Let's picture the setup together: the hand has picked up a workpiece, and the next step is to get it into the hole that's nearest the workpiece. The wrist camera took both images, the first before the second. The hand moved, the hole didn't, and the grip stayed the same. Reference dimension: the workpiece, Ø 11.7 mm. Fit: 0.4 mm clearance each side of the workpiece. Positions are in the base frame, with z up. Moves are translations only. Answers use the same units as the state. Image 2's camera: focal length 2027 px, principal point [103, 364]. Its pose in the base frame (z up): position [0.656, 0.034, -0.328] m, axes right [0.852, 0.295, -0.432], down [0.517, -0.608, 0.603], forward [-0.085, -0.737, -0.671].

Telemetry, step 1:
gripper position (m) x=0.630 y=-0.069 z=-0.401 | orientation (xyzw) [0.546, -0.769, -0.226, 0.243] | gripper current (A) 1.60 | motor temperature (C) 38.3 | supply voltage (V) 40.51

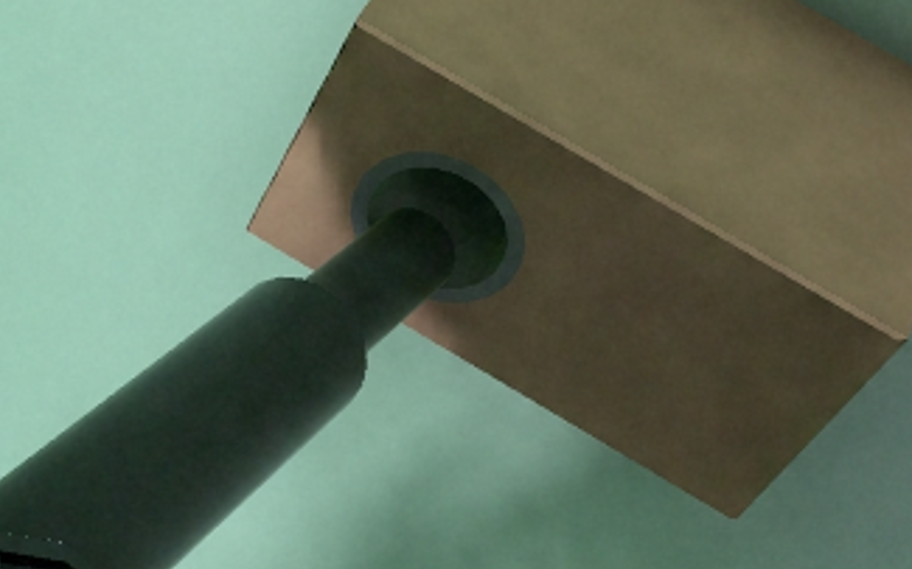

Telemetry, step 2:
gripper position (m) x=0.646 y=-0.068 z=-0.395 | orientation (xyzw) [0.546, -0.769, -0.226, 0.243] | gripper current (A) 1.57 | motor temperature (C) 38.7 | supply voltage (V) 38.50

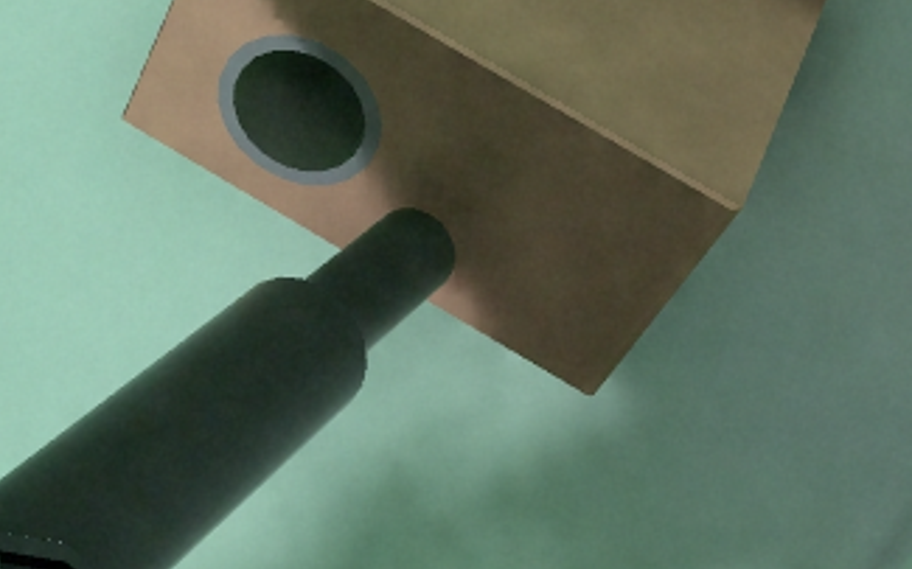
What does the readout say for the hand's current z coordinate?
-0.395 m

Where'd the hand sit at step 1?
x=0.630 y=-0.069 z=-0.401

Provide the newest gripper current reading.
1.57 A
